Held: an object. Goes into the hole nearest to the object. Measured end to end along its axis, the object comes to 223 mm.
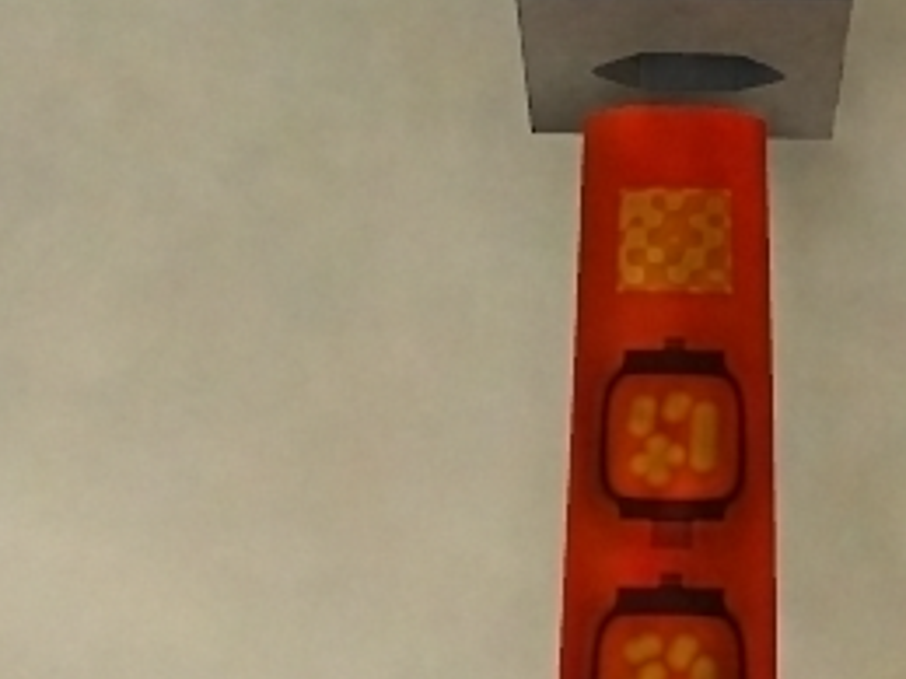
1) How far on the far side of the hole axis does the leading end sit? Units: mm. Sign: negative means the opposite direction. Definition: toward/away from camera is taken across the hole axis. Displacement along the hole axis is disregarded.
-0.3
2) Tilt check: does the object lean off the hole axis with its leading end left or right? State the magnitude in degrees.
1° left
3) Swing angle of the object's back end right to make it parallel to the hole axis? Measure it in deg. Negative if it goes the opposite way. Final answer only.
-1
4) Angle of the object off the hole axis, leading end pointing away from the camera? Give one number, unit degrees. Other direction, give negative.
-3
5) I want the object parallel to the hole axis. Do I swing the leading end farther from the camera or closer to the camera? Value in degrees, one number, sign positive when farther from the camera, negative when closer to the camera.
3
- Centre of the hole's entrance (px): (689, 72)
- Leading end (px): (674, 115)
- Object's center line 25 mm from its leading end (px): (672, 296)
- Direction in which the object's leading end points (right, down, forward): [0.03, -0.89, 0.45]
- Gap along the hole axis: 7.0 mm
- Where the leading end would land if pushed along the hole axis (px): (676, 70)
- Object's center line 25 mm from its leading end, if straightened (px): (669, 291)
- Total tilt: 3°
